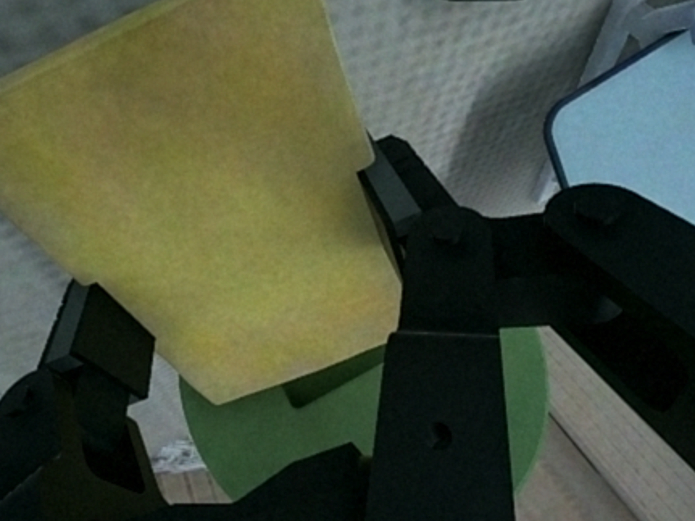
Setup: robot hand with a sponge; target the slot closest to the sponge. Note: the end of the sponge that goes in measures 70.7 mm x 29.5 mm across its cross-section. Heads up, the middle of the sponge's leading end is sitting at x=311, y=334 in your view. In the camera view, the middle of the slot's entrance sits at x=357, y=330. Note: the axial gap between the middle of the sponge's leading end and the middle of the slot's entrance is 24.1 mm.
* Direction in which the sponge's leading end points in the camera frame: [0.36, 0.72, 0.59]
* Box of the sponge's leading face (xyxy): [215, 266, 429, 411]

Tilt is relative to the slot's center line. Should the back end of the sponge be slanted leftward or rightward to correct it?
It should be slanted rightward.

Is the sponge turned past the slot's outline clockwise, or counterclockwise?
clockwise

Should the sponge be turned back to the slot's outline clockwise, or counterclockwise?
counterclockwise
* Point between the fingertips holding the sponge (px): x=240, y=213
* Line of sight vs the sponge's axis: 40.0°

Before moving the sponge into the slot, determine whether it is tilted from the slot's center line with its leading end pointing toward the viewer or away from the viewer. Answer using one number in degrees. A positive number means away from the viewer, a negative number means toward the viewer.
-10.7

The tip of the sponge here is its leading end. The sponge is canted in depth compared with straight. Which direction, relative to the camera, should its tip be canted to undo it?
Away from the camera

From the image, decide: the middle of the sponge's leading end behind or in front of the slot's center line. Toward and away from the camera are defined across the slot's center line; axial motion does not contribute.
In front

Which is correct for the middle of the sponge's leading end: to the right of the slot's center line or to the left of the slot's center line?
Left
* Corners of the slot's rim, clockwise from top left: x=259, y=338, x=409, y=264, x=454, y=322, x=293, y=413
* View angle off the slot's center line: 22.6°
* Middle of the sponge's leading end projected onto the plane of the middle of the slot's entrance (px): x=312, y=358
